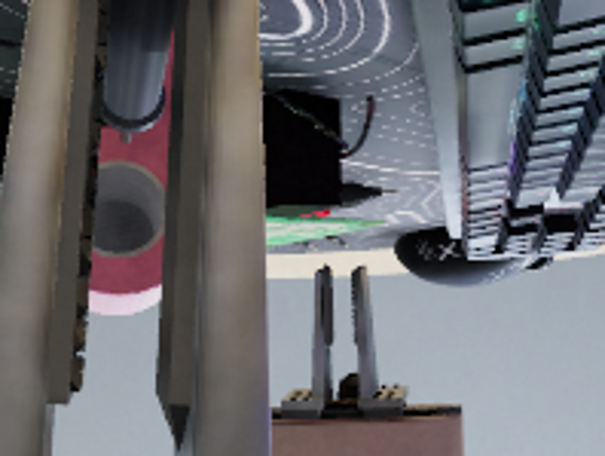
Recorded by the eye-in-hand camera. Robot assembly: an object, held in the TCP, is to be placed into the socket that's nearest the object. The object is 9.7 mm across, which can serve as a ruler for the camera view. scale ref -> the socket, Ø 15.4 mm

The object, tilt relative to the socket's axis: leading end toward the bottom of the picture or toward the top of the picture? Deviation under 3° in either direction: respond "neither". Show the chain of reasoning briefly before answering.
Leading end at [125, 142]
30 mm back along its center line: [134, 68]
If it were straight, that would be at [129, 93]
The difference has a component of 25.4 px toward the top of the picture
At about 7.15 px/mm, that's 25.4 / 7.15 = 3.6 mm
Its tail end leans asin(3.6 / 30) = 7° that way, so its leading end points toward the bottom of the picture
Answer: Down

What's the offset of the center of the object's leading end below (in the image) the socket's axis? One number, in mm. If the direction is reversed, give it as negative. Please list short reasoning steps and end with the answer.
Leading end at [125, 142], socket at [118, 209]
Gap along the axis ≈ 16.3 mm
Pushed straight in, it lands at [123, 163]
Its miss has a component of 45.7 px toward the top of the picture
Scale that way ≈ 5.6 px/mm
Offset = 45.7 / 5.6 = 8.2 mm
Answer: -8.2

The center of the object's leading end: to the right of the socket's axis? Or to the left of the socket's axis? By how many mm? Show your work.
Leading end at [125, 142], socket at [118, 209]
Gap along the axis ≈ 16.3 mm
Pushed straight in, it lands at [123, 163]
Its miss has a component of 4.5 px to the right
Scale that way ≈ 5.89 px/mm
Offset = 4.5 / 5.89 = 0.8 mm
Answer: Right, 0.8 mm
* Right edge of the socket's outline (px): [164, 209]
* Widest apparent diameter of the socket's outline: 92 px
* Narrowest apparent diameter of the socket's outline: 87 px
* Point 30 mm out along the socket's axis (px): [121, 176]
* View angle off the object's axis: 20°
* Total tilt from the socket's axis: 7°
